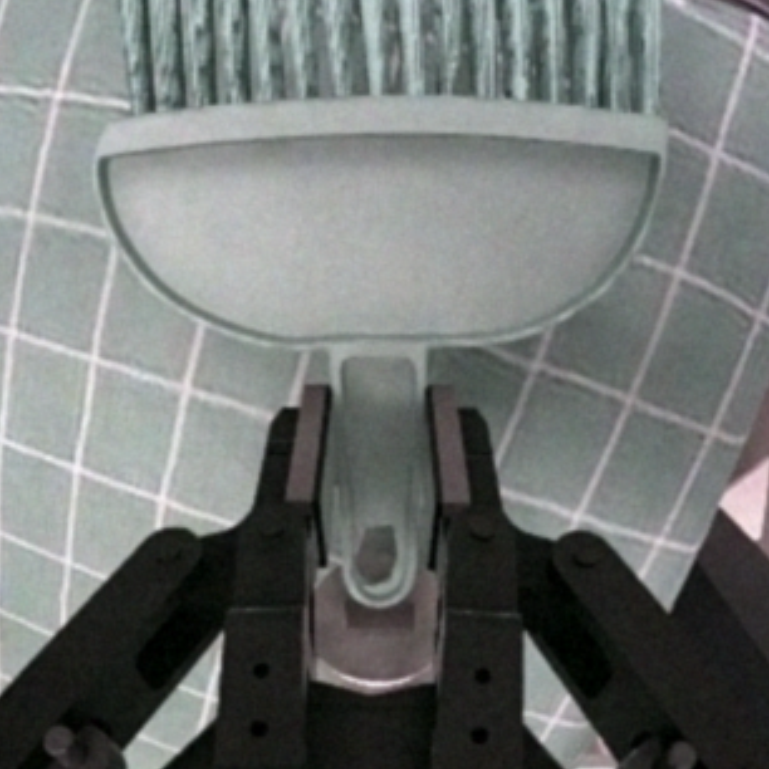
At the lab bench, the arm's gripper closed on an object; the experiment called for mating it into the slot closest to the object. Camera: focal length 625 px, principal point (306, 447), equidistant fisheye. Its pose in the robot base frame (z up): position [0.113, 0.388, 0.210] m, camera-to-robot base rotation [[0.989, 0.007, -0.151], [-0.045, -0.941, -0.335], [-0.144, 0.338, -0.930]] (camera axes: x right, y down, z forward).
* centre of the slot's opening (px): (379, 615)

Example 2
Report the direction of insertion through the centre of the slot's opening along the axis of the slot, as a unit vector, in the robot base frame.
[0.00, -0.89, -0.45]
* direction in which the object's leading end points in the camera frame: [0.07, 0.85, 0.52]
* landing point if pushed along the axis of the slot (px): (378, 605)

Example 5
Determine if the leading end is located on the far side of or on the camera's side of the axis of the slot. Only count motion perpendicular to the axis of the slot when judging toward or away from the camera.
far side

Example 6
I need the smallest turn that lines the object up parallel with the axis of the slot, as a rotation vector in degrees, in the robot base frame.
[14, 0, 0]
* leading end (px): (378, 599)
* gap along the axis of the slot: 3 mm
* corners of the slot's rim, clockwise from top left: (343, 599), (417, 601), (416, 631), (341, 629)

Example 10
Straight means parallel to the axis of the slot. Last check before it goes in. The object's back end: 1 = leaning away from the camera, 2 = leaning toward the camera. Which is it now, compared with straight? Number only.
1

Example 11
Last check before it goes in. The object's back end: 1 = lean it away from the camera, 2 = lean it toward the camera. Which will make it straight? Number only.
2

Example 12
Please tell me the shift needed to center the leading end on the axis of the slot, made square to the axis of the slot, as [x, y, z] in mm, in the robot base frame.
[0.5, -1.6, 3.1]
